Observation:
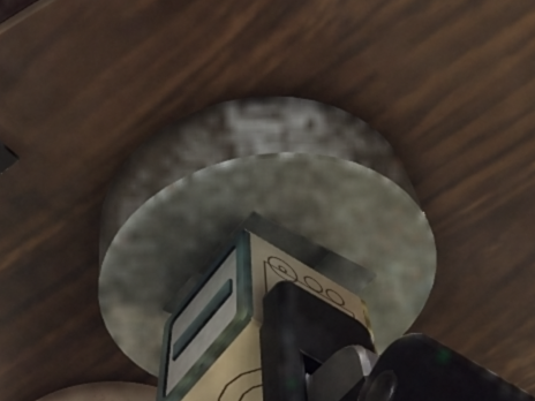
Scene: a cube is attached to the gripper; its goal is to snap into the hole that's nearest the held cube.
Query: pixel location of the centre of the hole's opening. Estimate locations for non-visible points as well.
(269, 292)
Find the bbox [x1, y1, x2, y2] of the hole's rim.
[161, 210, 378, 361]
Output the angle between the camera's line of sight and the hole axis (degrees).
46°
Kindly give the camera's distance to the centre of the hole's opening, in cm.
18.3 cm
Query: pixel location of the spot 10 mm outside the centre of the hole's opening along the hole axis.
(276, 326)
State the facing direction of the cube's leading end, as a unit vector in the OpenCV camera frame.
[0.00, -0.49, 0.87]
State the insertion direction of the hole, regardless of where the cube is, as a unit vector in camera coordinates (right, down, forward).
[-0.10, -0.63, 0.77]
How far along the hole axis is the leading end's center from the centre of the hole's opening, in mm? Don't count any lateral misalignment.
6 mm
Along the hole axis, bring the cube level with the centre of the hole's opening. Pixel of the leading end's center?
(260, 292)
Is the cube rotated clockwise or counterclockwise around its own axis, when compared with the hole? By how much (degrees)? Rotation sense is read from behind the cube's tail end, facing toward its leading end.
Counterclockwise, 1°
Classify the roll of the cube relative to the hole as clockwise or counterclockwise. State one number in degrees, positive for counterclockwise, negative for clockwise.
1
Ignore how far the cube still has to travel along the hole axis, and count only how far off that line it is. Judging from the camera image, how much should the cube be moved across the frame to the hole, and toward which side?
2 mm toward the right
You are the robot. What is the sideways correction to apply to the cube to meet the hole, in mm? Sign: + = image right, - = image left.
+2 mm
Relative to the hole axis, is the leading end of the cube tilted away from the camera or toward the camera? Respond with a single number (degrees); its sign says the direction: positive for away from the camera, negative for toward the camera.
11
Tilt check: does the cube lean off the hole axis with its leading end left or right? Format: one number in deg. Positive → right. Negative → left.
4
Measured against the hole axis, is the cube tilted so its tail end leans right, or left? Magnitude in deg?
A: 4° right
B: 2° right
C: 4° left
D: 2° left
C
